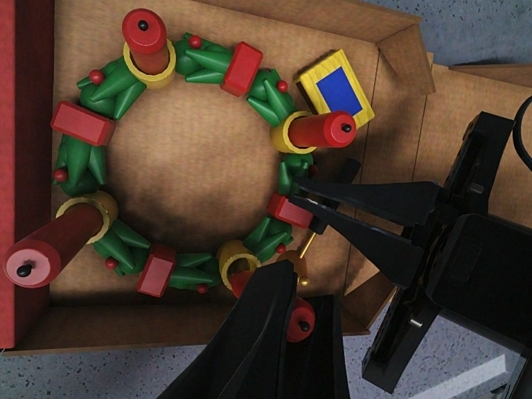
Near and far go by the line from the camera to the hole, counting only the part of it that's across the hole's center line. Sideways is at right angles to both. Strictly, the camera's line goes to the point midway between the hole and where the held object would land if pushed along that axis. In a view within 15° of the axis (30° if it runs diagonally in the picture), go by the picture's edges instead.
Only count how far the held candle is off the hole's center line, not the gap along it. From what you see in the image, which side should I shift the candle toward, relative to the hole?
The right
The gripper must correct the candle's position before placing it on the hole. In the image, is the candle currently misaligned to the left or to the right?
To the left
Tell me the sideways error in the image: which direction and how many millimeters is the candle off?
Left, 3 mm
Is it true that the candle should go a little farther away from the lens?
No
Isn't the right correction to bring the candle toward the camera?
Yes
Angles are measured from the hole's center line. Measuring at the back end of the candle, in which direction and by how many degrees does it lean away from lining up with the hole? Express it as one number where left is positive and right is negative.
-11°
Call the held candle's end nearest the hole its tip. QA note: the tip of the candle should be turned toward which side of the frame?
Right
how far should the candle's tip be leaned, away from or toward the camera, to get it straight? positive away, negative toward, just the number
-5°
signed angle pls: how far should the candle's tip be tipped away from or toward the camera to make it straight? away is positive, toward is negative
-5°
